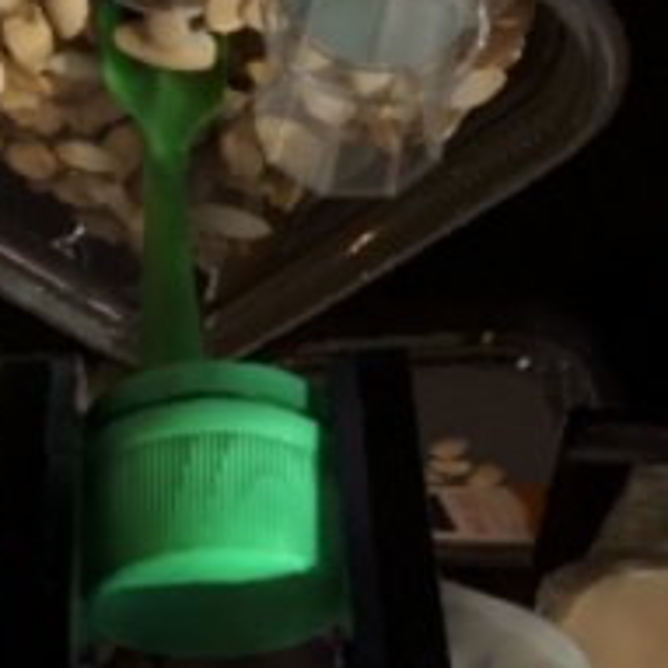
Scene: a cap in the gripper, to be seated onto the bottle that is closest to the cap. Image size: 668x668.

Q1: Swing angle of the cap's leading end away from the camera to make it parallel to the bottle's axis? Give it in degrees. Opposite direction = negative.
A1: -3

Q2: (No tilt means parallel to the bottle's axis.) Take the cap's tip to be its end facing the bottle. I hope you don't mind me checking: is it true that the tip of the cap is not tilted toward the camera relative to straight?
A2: Yes

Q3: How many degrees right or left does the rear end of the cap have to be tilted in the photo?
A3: 15° left.

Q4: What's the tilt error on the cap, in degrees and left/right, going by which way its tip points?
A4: 15° left

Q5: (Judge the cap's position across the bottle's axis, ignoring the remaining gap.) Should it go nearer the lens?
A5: Yes

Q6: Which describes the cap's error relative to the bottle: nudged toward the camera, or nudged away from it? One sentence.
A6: It's nudged away from the camera.

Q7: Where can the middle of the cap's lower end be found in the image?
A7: (208, 430)

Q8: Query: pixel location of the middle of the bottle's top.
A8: (345, 135)

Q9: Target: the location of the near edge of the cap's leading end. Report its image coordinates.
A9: (221, 359)

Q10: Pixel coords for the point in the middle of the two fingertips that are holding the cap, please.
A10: (208, 397)

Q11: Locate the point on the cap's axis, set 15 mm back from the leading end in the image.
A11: (213, 573)

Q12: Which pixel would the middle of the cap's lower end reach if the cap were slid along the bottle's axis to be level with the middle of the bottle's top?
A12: (283, 149)

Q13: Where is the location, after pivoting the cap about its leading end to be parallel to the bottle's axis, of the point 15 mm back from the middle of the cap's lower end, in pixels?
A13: (171, 570)
